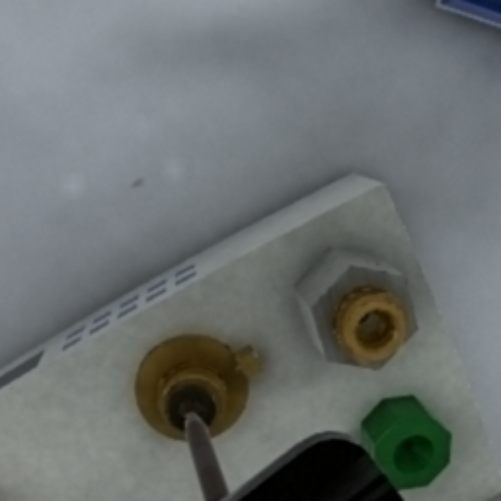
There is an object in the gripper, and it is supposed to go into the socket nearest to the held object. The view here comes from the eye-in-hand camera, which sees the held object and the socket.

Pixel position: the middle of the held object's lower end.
[191, 416]
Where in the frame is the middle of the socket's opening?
[191, 412]
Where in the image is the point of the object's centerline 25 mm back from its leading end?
[202, 451]
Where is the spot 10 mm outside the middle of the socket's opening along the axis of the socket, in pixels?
[191, 424]
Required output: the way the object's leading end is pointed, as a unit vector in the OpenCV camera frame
[-0.21, -0.44, 0.88]
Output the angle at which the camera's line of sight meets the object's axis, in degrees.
27.6
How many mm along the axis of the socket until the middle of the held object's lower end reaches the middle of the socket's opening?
2 mm
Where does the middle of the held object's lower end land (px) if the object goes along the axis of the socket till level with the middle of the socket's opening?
[191, 413]
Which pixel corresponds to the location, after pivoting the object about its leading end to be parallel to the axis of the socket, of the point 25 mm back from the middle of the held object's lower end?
[194, 449]
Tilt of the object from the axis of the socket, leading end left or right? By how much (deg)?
6.0 degrees left
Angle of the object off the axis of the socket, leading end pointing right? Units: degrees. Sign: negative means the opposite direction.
-6.0
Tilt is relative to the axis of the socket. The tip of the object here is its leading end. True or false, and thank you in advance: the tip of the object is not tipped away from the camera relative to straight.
True
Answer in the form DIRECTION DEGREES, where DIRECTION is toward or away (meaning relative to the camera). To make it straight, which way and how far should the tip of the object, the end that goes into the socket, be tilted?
away 2.2
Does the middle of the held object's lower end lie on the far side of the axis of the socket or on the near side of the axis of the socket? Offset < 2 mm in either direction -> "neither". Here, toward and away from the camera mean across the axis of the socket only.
neither
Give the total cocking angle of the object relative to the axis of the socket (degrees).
6.4
